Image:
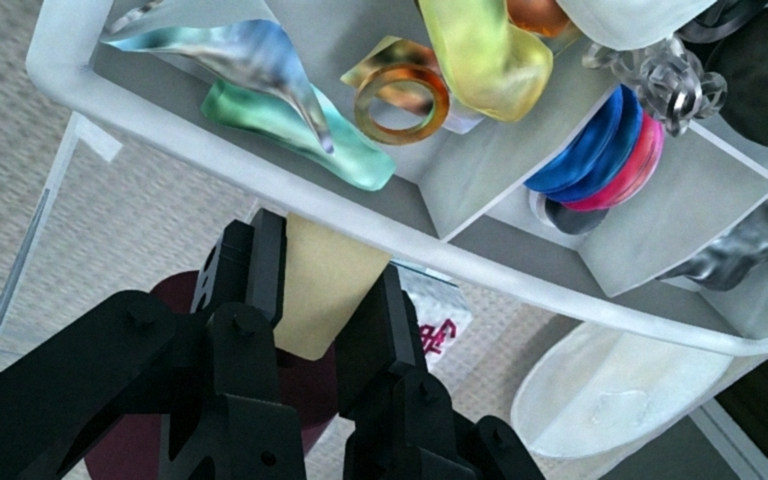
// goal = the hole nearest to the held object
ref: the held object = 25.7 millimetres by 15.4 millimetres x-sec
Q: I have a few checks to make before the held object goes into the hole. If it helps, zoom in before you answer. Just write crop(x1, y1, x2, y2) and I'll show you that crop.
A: crop(100, 150, 430, 480)
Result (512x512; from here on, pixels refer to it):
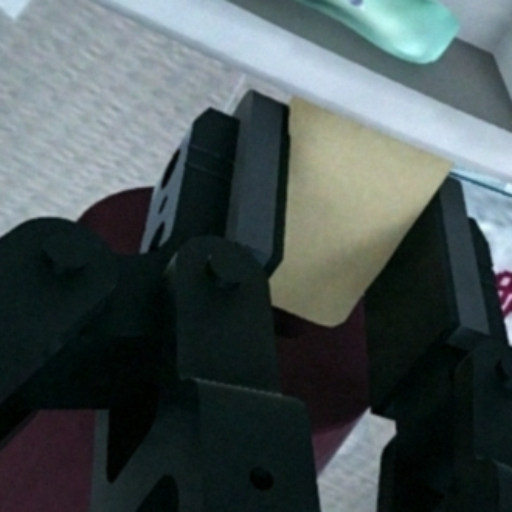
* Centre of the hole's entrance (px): (237, 296)
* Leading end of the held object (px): (274, 281)
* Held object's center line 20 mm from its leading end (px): (331, 194)
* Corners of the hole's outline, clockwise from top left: (165, 249), (295, 283), (308, 342), (170, 311)
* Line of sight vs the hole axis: 54.0°
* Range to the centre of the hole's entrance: 18.9 cm
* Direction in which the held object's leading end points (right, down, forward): [-0.52, 0.76, 0.39]
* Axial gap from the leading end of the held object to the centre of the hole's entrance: 14 mm
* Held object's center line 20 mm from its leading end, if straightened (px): (329, 192)
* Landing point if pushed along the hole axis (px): (239, 337)
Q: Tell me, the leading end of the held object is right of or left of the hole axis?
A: Right
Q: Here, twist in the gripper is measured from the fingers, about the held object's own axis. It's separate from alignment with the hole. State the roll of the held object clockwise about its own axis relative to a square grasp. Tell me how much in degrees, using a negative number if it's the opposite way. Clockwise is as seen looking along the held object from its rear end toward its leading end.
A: 1.9
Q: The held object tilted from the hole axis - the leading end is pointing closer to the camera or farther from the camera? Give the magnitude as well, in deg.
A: 0.4° farther
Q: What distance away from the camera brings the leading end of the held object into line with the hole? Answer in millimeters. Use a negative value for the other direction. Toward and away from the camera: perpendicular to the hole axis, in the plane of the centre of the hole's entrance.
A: 10
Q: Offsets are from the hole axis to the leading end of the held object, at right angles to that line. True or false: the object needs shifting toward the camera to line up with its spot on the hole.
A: False
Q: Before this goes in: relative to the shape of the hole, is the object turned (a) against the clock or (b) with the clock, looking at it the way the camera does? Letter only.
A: b
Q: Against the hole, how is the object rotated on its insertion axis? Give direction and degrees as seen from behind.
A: Clockwise 9.3°
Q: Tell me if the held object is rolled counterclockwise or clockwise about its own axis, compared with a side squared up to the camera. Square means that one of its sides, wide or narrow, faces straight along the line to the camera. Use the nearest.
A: Counterclockwise
